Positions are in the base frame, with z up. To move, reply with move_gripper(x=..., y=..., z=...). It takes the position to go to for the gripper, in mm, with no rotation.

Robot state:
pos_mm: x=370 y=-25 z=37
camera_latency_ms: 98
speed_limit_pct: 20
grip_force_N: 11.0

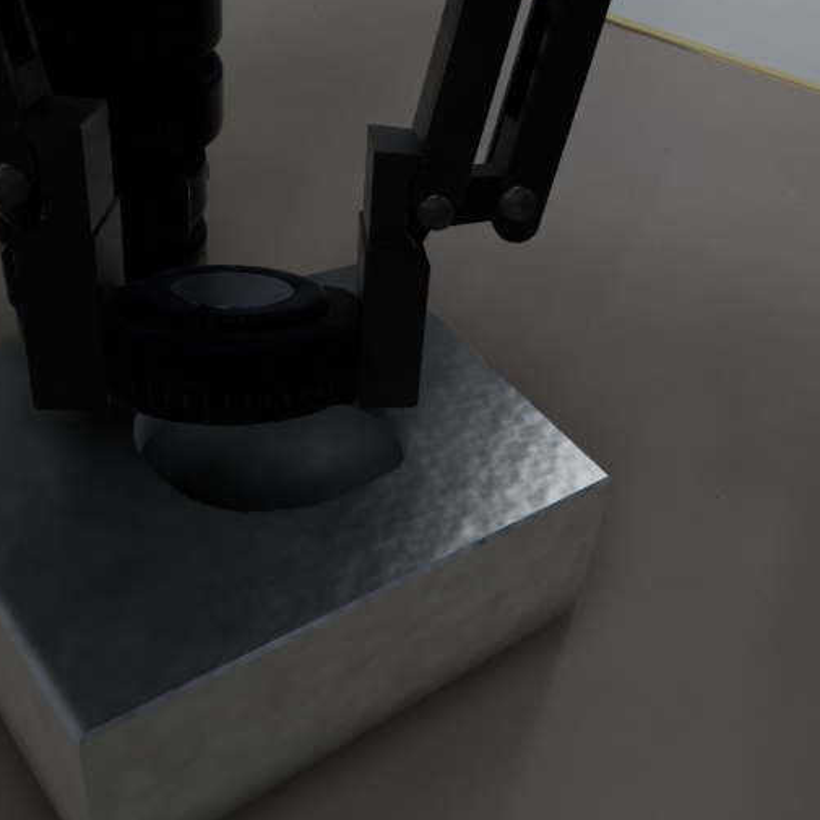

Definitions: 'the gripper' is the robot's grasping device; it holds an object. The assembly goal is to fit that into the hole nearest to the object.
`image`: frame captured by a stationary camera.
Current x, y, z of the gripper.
x=370 y=-25 z=37

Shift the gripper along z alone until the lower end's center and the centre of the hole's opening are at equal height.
move_gripper(x=370, y=-25, z=31)

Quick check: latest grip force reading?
11.0 N

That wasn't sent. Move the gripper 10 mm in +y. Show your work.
Now at x=370 y=-25 z=37
Move by x=0 y=10 z=0
x: 370 + 0 = 370
y: -25 + 10 = -15
z: 37 + 0 = 37
So: move_gripper(x=370, y=-15, z=37)
